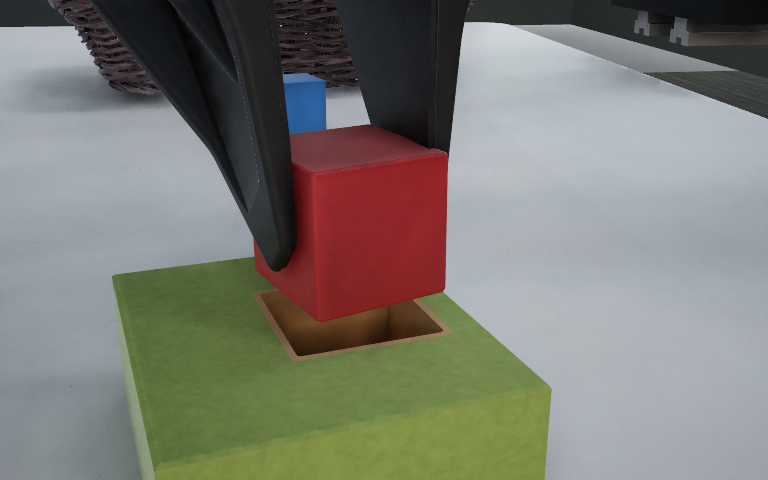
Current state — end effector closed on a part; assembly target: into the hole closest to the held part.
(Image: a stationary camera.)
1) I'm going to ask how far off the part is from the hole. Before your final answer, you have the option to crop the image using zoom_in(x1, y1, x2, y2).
zoom_in(230, 130, 540, 440)
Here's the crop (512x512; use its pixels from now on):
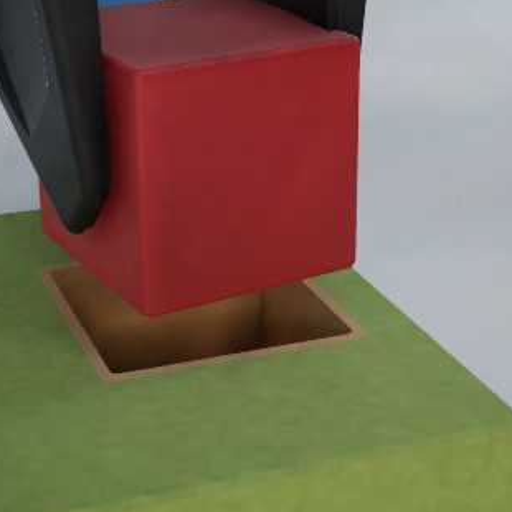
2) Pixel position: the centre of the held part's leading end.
(194, 251)
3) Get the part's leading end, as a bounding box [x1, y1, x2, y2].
[40, 193, 358, 322]
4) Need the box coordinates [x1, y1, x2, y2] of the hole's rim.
[47, 240, 355, 374]
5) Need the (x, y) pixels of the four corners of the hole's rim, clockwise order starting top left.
(47, 270), (259, 240), (355, 332), (112, 374)
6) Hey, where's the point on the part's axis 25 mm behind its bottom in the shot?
(190, 54)
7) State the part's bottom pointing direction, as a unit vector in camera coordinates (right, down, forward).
[0.00, 0.94, 0.34]
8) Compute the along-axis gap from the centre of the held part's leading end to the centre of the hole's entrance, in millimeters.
6 mm
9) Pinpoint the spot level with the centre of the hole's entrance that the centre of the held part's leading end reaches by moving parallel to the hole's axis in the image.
(195, 298)
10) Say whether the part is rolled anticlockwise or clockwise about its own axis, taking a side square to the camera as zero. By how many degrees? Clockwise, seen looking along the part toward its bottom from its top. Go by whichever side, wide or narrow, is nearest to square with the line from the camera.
Anticlockwise, 28°
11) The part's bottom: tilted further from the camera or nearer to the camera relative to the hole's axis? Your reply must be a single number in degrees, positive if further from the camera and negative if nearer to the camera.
0
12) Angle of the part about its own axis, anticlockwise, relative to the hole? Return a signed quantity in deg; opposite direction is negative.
10
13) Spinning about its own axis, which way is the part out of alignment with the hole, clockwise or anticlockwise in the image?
It's out anticlockwise.
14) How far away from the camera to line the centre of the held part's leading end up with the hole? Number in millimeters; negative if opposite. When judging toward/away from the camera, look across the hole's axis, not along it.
-1
